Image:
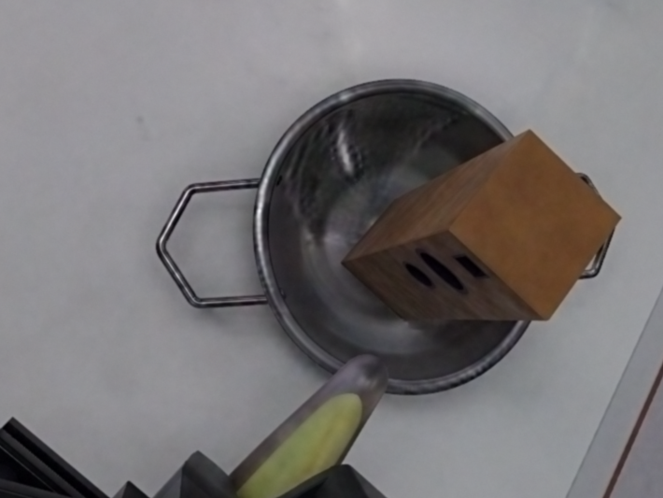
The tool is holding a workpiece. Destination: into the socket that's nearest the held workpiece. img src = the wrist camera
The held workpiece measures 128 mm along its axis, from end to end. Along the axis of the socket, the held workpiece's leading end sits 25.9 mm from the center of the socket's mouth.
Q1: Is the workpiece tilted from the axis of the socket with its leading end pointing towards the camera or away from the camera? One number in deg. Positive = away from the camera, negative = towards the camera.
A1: -4

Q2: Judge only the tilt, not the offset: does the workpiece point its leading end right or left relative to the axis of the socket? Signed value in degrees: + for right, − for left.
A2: 3

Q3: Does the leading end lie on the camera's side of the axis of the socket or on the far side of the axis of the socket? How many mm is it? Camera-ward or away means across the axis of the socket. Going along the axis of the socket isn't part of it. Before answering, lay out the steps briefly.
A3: Leading end at [381, 359], socket at [442, 271]
Gap along the axis ≈ 25.9 mm
Pushed straight in, it lands at [449, 273]
Its miss has a component of 3.5 px towards the camera
Scale that way ≈ 1.18 px/mm
Offset = 3.5 / 1.18 = 3.0 mm
=> 3.0 mm to the camera's side
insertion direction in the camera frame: [0.63, -0.71, 0.31]
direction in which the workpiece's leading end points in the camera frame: [0.67, -0.70, 0.24]
